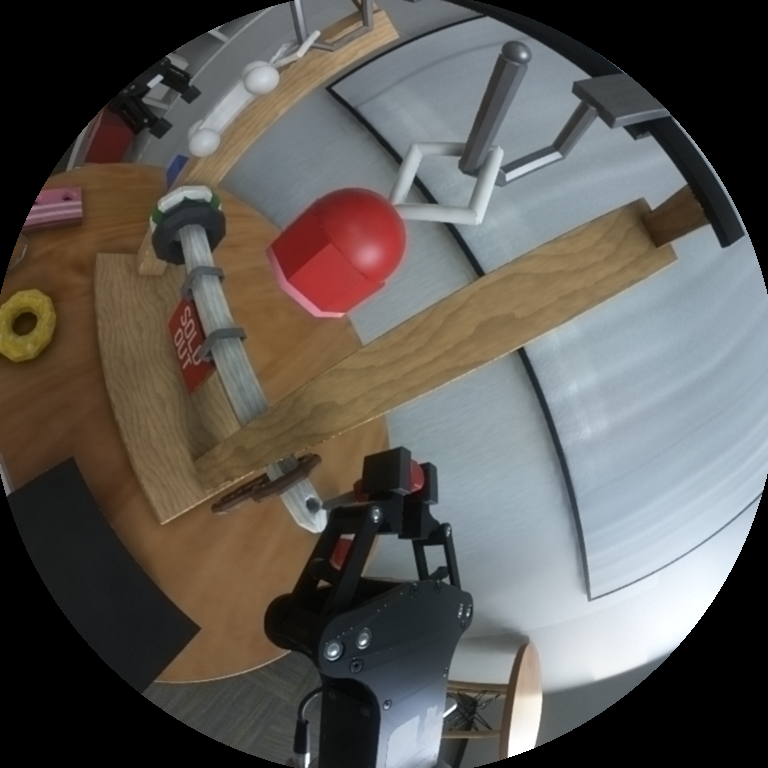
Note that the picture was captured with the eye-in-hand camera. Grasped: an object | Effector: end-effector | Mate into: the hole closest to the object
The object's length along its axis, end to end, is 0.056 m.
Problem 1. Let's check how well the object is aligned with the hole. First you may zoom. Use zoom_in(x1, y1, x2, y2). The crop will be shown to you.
zoom_in(290, 470, 390, 570)
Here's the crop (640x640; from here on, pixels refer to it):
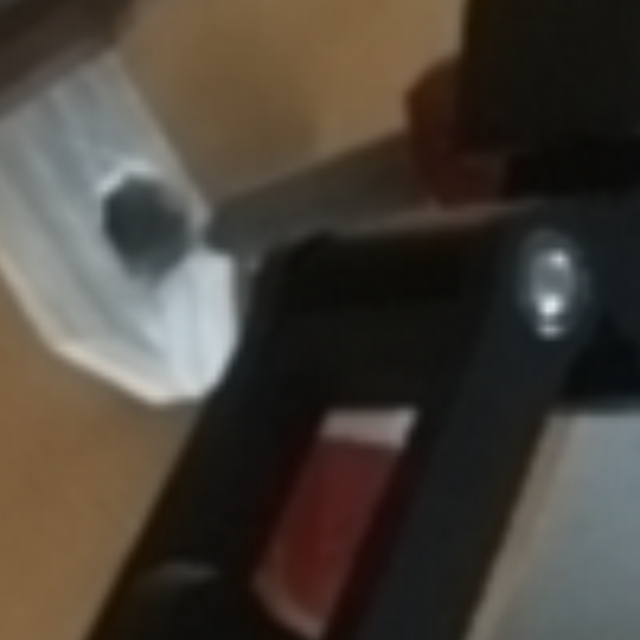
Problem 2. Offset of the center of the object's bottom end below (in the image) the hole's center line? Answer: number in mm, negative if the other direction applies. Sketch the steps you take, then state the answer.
Leading end at (212, 240), hole at (145, 218)
Gap along the axis ≈ 4.6 mm
Pushed straight in, it lands at (174, 248)
Its miss has a component of 35.4 px toward the bottom of the picture
Scale that way ≈ 12.1 px/mm
Offset = 35.4 / 12.1 = 2.9 mm
So: 2.9
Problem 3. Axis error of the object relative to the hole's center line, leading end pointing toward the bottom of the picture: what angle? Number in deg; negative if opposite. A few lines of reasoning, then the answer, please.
Leading end at (212, 240)
20 mm back along its center line: (392, 177)
If it were straight, that would be at (396, 198)
The difference has a component of 21.8 px toward the top of the picture
At about 13.43 px/mm, that's 21.8 / 13.43 = 1.6 mm
Its tail end leans asin(1.6 / 20) = 5° that way, so its leading end points toward the bottom of the picture
So: 5
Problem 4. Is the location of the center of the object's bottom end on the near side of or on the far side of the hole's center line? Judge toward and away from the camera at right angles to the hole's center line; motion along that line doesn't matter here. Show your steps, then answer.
Leading end at (212, 240), hole at (145, 218)
Gap along the axis ≈ 4.6 mm
Pushed straight in, it lands at (174, 248)
Its miss has a component of 20.2 px to the far side
Scale that way ≈ 9.03 px/mm
Offset = 20.2 / 9.03 = 2.2 mm
So: Far side
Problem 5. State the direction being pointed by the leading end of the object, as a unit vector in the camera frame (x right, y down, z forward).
[-0.79, 0.49, 0.38]
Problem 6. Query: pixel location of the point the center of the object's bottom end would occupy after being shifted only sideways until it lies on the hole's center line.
(183, 209)
